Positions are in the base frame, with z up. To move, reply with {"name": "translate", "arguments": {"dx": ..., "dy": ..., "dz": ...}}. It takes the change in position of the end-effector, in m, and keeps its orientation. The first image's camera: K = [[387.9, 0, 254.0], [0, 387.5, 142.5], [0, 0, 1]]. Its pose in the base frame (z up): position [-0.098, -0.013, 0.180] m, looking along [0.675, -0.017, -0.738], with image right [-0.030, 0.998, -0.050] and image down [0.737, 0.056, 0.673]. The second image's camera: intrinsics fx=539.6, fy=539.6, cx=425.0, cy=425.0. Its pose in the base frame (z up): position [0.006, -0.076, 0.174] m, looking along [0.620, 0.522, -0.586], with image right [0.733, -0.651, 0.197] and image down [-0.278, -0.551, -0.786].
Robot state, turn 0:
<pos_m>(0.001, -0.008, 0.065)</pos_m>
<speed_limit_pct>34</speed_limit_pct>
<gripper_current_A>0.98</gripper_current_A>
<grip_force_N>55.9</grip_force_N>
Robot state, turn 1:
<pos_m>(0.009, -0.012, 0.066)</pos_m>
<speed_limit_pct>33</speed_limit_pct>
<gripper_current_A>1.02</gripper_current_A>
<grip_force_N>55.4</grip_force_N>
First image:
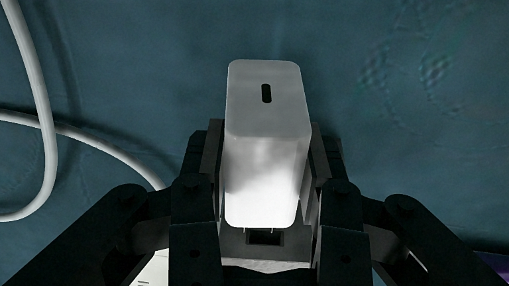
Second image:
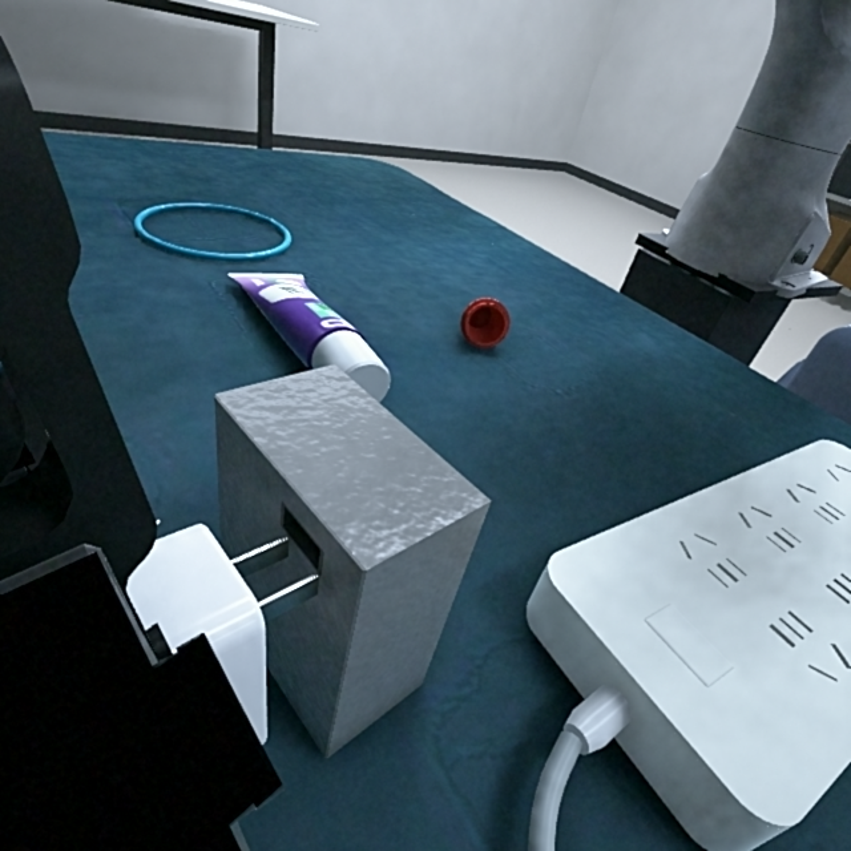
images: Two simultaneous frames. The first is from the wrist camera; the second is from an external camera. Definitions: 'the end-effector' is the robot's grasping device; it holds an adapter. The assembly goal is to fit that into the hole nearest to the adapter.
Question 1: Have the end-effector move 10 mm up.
{"name": "translate", "arguments": {"dx": 0.000, "dy": 0.000, "dz": 0.010}}
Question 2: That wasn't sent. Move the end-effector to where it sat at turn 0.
{"name": "translate", "arguments": {"dx": -0.008, "dy": 0.004, "dz": -0.001}}
